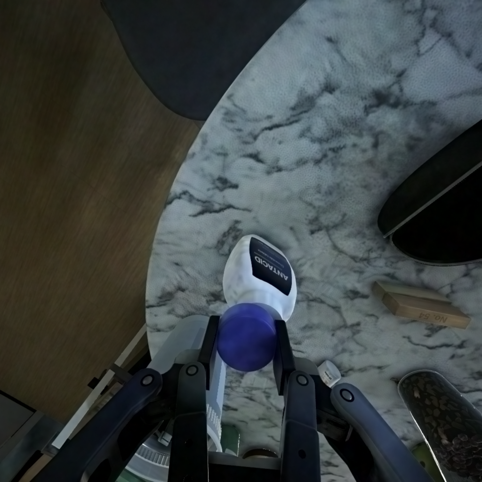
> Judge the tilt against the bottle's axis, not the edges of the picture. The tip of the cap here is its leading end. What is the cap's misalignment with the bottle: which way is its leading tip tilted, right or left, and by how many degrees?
Left, 3.2 degrees
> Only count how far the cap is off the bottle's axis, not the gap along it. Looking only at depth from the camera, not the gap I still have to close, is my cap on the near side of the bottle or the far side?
It's on the far side.
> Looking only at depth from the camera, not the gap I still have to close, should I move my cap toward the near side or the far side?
Toward the near side.
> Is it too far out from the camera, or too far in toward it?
Too far out from the camera, 2 mm.
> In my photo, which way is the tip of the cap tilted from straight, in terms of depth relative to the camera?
Away from the camera
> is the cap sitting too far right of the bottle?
no
